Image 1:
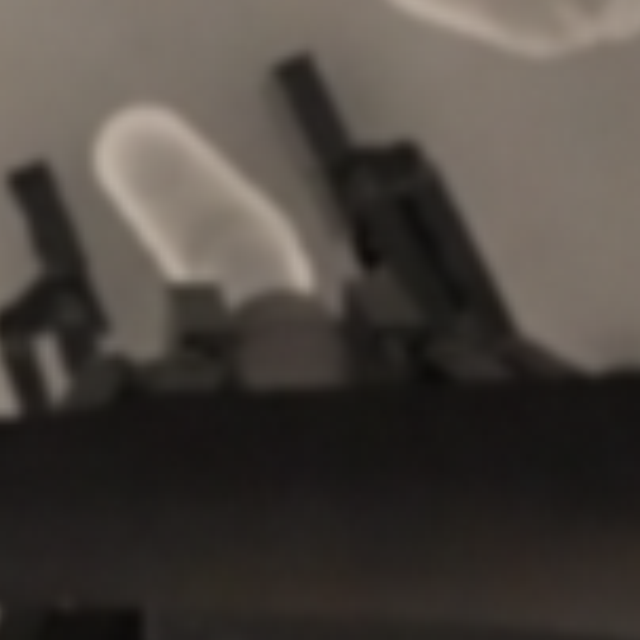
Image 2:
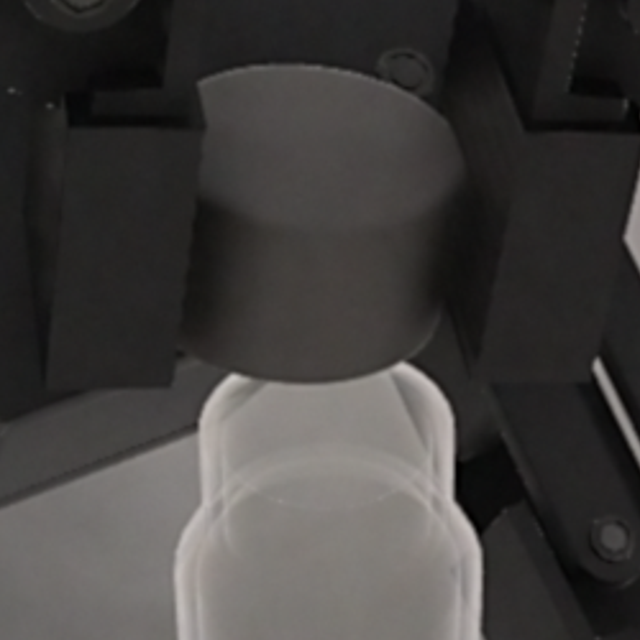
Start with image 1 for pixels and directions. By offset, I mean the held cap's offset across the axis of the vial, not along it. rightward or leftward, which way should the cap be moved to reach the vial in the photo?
leftward
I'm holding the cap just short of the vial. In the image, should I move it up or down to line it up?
up
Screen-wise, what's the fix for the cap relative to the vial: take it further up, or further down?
Take it further up on the screen.
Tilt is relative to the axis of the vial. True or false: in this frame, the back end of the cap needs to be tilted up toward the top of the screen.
True
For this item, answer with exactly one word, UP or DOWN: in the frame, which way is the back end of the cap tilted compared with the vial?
DOWN
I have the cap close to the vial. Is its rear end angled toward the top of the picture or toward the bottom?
Bottom
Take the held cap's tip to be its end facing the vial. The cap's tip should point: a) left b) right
a
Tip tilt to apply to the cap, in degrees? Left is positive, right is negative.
+8°
